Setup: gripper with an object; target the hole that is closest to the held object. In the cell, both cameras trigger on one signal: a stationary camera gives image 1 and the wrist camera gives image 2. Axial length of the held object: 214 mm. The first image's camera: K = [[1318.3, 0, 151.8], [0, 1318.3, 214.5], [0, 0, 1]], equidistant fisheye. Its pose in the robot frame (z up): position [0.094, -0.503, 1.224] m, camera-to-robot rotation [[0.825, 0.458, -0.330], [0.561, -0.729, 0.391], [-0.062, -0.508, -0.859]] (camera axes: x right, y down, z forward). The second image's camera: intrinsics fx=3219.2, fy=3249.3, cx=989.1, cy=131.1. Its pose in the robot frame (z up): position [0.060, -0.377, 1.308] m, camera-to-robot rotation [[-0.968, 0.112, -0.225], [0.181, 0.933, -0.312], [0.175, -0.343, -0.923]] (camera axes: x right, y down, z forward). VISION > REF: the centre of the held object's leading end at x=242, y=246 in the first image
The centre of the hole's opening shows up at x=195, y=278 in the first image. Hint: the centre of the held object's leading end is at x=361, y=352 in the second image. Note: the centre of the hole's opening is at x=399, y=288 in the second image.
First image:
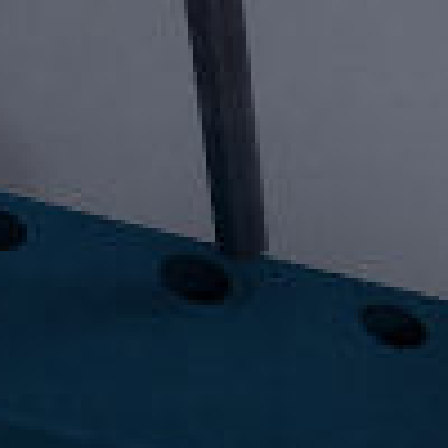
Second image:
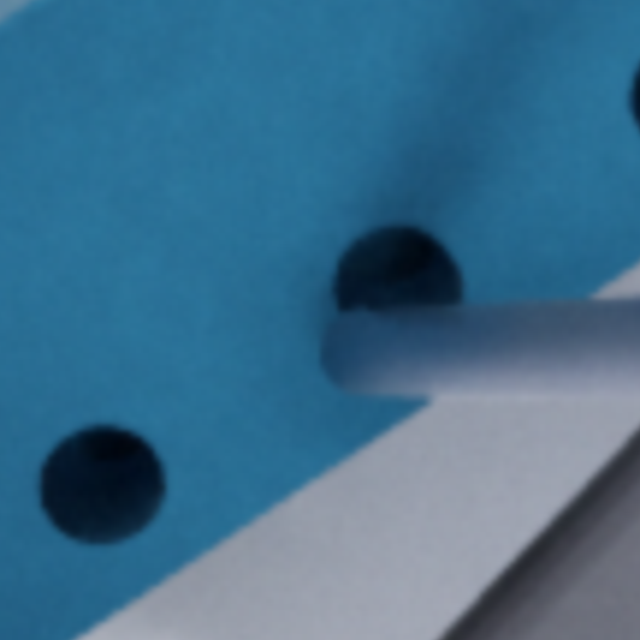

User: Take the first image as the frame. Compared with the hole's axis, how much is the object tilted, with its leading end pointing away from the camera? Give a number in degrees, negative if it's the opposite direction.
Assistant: +8

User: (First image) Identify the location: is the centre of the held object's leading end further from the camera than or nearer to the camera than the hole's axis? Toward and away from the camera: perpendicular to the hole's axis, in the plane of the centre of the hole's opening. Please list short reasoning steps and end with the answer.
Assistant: The first image: leading end at x=242, y=246, hole at x=195, y=278
The second image: leading end at x=361, y=352, hole at x=399, y=288
Let g be the gap along the axis, d the offset away from the first image's camera, and s the offset to the right in the first image
s ≈ 4.0 mm
In the first image it looks 5.1 mm out along the axis: 0.82 g + 0.57 d - 0.01 s = 5.1
In the second image it looks 3.4 mm out along the axis: 0.24 g + 0.96 d + 0.15 s = 3.4
Solving: g = 5.1 mm, d = 1.6 mm
=> Further

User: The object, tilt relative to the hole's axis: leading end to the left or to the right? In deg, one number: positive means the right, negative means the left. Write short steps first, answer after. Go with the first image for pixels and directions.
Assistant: Leading end at x=242, y=246
20 mm back along its center line: x=225, y=101
If it were straight, that would be at x=292, y=99
The difference has a component of 62.5 px to the left
At about 9.31 px/mm, that's 62.5 / 9.31 = 6.7 mm
Its back end leans asin(6.7 / 20) = 20° that way, so its leading end points to the right
=> +20
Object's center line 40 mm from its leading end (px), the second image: x=570, y=329
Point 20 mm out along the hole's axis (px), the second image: x=420, y=360
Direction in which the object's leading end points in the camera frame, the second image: [-0.48, 0.09, 0.88]
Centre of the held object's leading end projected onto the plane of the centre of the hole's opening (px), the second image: x=357, y=334
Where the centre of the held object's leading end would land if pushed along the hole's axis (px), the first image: x=230, y=281

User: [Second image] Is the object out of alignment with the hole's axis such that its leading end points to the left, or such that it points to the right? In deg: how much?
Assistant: Left, 15°

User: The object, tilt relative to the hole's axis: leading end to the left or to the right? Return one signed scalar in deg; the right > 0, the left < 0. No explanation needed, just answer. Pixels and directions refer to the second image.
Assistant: -15
